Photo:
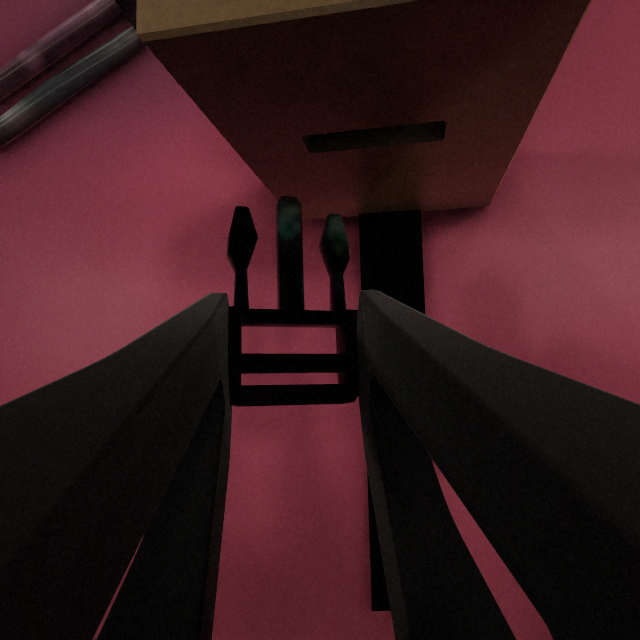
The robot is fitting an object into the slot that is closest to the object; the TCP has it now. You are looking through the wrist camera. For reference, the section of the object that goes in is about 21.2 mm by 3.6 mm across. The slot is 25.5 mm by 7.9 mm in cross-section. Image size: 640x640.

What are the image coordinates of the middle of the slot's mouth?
(373, 138)

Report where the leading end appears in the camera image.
(288, 199)

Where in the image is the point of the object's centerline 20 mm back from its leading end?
(290, 310)

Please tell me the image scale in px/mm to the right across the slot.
5.5

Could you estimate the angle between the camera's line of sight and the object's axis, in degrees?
65

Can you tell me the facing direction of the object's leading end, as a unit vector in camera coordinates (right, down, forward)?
[-0.04, -0.98, 0.20]

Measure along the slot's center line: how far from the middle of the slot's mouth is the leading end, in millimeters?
11.7 mm

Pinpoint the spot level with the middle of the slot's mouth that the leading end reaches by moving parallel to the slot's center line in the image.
(286, 135)

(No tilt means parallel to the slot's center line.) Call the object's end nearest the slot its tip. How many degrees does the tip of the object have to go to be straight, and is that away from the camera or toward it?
7°, toward the camera

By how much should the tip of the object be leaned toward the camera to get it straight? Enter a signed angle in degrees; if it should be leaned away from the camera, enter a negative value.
7°

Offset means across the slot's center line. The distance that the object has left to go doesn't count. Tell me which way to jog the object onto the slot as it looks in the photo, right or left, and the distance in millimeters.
Right, 15.6 millimeters

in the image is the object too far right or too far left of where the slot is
too far left

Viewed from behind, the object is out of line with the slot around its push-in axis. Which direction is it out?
Clockwise

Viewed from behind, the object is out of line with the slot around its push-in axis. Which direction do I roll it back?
Counterclockwise

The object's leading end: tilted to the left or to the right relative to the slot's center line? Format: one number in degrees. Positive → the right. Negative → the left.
-1

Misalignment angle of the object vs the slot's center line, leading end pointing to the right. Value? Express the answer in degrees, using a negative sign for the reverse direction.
-1

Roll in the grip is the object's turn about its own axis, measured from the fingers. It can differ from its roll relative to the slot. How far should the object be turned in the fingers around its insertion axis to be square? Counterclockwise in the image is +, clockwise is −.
12°

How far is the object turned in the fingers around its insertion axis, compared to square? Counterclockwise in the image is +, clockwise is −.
-12°

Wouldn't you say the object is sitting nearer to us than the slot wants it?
Yes
